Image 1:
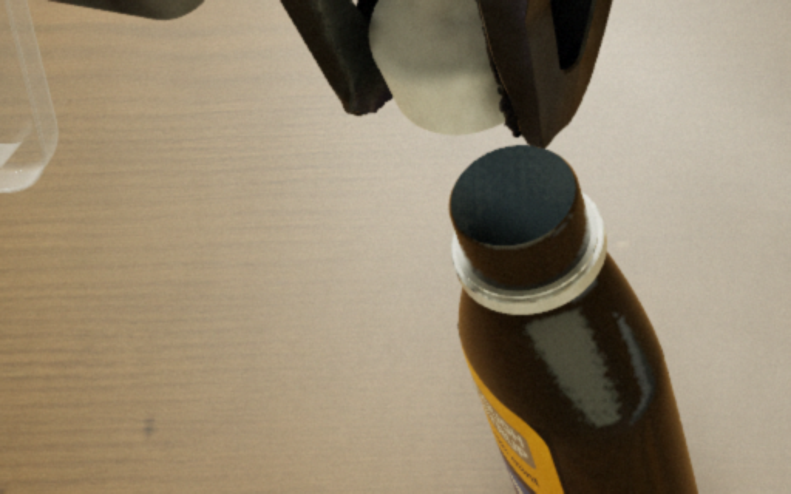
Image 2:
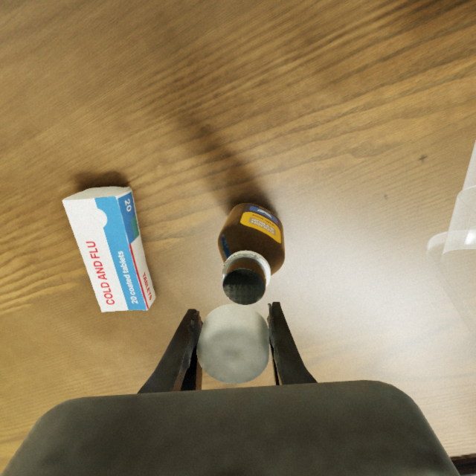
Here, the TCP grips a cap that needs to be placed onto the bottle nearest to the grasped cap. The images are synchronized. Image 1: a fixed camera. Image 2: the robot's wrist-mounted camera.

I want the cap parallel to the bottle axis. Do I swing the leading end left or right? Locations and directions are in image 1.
left

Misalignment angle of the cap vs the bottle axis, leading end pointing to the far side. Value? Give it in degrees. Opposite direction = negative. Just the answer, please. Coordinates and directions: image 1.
+1

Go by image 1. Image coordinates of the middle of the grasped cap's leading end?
(472, 66)

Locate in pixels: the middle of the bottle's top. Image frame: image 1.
(512, 194)

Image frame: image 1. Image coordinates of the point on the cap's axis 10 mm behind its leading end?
(456, 32)

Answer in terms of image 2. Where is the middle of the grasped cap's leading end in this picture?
(235, 332)

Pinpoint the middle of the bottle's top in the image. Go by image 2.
(243, 287)

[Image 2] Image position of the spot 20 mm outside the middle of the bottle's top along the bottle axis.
(239, 308)

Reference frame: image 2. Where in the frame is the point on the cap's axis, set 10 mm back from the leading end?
(233, 347)

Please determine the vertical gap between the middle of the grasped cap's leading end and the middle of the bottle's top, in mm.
37.6

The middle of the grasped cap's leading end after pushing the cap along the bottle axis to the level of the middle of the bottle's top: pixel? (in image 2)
(244, 287)

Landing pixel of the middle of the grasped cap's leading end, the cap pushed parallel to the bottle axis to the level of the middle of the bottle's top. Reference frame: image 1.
(513, 193)
